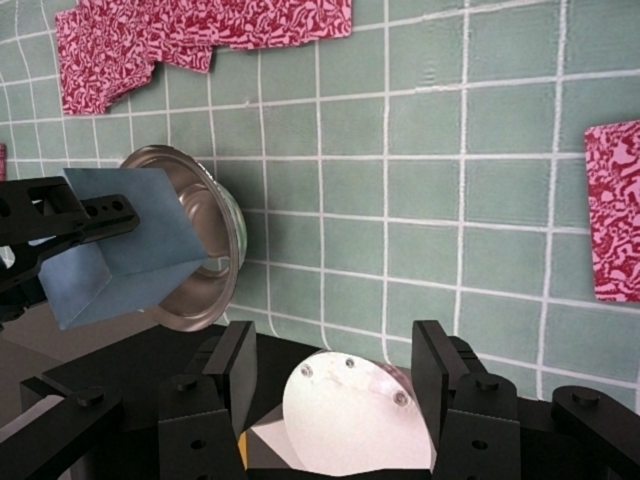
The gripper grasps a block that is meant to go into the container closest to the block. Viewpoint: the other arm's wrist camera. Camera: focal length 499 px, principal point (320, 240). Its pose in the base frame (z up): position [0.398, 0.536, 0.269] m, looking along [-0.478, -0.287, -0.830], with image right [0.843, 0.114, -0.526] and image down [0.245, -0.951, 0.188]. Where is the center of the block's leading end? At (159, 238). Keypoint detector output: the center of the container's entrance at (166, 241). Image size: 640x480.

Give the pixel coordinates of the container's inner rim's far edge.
(111, 254)

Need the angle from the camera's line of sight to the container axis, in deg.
50

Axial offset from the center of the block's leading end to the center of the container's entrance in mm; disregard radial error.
11.4 mm

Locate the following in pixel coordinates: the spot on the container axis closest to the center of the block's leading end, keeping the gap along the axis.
(153, 244)

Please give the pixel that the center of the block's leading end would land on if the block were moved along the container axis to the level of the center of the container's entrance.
(172, 235)

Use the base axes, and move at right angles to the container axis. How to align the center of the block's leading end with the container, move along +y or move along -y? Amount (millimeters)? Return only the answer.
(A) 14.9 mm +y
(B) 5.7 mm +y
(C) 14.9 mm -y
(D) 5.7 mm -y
D

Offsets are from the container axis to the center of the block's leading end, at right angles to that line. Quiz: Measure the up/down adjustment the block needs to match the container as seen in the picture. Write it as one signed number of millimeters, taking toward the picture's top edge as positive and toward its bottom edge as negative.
-2.7 mm

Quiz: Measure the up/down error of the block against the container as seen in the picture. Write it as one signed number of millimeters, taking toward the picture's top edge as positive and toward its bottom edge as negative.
+2.7 mm

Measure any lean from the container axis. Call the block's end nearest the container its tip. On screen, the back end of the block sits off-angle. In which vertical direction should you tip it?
Down

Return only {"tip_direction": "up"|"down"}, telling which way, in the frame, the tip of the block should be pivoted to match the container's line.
{"tip_direction": "up"}

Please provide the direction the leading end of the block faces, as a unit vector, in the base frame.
[0.05, -0.07, -1.00]

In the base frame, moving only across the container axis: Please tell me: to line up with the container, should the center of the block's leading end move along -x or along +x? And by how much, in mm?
6.4 mm -x

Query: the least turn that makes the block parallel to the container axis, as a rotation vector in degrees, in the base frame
[4, 3, 0]

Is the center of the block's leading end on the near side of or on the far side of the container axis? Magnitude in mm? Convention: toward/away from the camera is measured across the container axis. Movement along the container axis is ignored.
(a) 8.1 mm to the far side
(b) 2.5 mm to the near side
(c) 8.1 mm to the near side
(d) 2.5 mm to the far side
c

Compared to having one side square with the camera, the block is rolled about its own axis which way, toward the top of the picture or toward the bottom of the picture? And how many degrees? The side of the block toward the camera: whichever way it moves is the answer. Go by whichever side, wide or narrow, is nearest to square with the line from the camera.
27° up
